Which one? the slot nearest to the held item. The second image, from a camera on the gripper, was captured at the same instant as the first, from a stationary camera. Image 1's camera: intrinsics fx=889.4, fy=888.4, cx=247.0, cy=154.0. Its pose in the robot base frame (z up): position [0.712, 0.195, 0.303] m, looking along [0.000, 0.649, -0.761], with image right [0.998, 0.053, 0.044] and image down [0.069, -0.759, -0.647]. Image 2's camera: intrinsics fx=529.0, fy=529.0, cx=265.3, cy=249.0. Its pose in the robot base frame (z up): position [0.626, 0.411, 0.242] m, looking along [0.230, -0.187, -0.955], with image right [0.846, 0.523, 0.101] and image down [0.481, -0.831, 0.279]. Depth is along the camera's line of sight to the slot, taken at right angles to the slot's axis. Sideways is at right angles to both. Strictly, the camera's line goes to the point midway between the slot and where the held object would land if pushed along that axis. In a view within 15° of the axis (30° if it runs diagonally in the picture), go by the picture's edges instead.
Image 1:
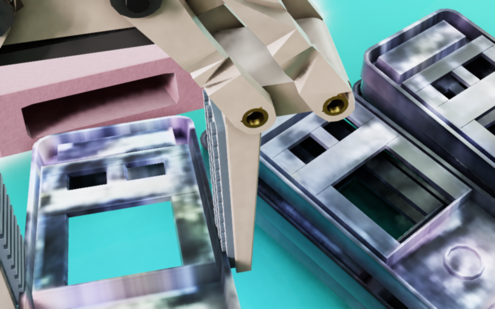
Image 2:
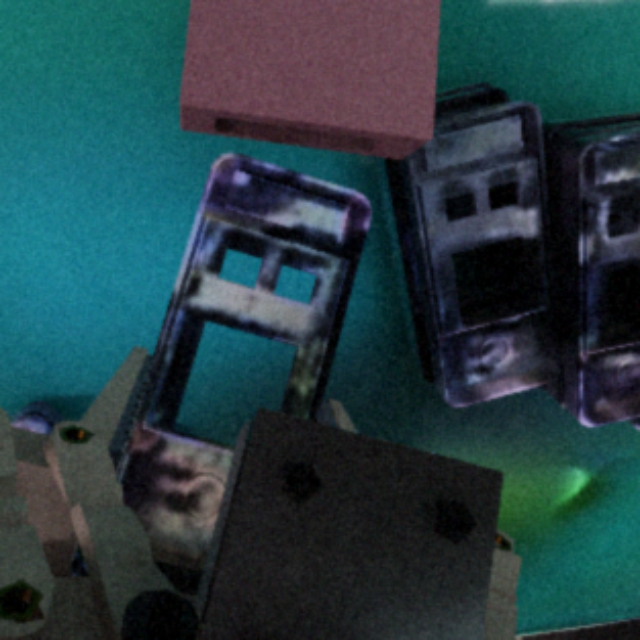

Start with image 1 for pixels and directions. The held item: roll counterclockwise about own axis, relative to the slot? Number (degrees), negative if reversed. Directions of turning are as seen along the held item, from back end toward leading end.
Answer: 0

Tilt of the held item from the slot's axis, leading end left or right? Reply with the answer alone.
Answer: Right

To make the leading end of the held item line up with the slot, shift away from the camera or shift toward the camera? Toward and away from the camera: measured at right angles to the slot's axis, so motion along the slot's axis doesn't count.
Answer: Toward

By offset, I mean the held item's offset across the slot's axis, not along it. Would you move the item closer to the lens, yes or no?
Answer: Yes
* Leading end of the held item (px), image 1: (115, 139)
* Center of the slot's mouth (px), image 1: (102, 105)
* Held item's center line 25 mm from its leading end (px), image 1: (118, 173)
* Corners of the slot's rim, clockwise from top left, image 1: (20, 106), (175, 71), (179, 103), (28, 139)
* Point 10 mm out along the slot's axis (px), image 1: (108, 115)
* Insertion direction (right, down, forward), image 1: [-0.34, -0.42, 0.84]
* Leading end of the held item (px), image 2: (294, 176)
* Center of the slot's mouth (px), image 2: (301, 135)
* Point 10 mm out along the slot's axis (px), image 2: (298, 165)
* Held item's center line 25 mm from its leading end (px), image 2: (275, 245)
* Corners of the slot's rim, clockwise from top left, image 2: (216, 116), (391, 141), (377, 152), (214, 130)
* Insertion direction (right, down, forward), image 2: [0.09, -0.99, 0.12]
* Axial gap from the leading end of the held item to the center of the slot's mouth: 11.4 mm
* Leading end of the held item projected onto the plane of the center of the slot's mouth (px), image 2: (297, 144)
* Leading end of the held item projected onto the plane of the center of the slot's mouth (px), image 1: (108, 126)

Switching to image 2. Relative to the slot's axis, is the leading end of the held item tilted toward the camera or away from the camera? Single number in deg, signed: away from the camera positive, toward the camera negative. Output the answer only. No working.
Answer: 1

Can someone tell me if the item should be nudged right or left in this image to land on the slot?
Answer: It should be nudged right.

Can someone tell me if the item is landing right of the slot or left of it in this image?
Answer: It's landing left of it.
